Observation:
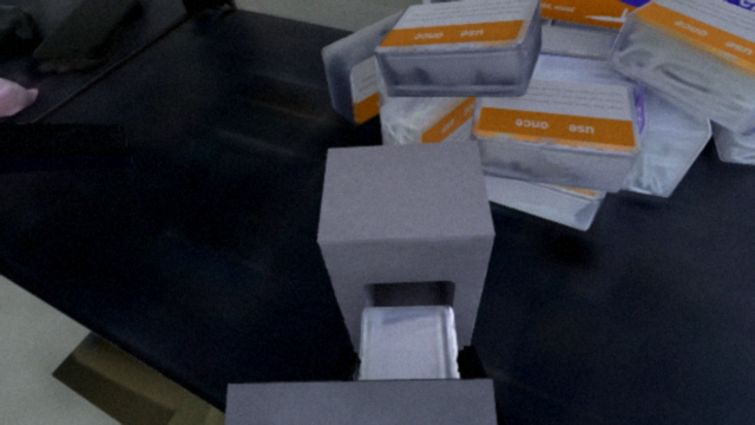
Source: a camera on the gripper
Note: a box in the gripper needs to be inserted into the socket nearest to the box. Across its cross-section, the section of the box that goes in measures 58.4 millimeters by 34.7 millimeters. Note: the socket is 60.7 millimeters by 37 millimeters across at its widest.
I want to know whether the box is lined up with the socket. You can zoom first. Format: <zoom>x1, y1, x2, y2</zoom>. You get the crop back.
<zoom>320, 240, 480, 400</zoom>
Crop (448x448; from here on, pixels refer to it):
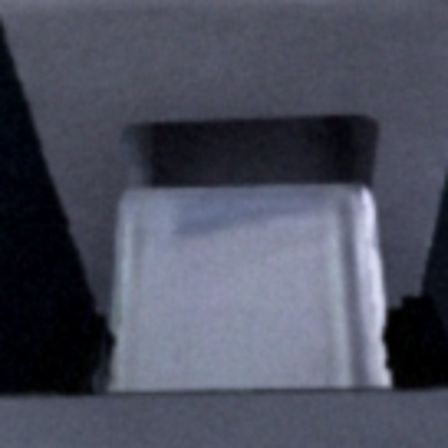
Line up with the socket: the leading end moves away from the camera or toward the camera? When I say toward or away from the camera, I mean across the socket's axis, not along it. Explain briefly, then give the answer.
Leading end at (252, 265), socket at (251, 211)
Gap along the axis ≈ 9.8 mm
Pushed straight in, it lands at (250, 205)
Its miss has a component of 6.1 px toward the camera
Scale that way ≈ 2.73 px/mm
Offset = 6.1 / 2.73 = 2.2 mm
So: away
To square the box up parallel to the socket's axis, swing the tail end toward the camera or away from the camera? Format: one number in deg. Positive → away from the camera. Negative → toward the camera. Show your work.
Leading end at (252, 265)
10 mm back along its center line: (254, 329)
If it were straight, that would be at (255, 330)
The difference has a component of 1.4 px toward the camera
At about 2.4 px/mm, that's 1.4 / 2.4 = 0.6 mm
Its tail end leans asin(0.6 / 10) = 3° that way, so its leading end points away from the camera
So: +3
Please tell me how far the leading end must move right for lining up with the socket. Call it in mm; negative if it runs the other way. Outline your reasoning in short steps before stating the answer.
Leading end at (252, 265), socket at (251, 211)
Gap along the axis ≈ 9.8 mm
Pushed straight in, it lands at (250, 205)
Its miss has a component of 0.3 px left
Scale that way ≈ 6.35 px/mm
Offset = 0.3 / 6.35 = 0.0 mm
So: 0.0
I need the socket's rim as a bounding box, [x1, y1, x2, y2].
[113, 114, 380, 286]
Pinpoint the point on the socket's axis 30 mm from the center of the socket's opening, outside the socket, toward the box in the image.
(258, 407)
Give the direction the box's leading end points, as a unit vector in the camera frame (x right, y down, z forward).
[0.02, -0.75, 0.66]
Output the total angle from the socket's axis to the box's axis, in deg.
3 deg
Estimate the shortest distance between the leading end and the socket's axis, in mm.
2.2 mm
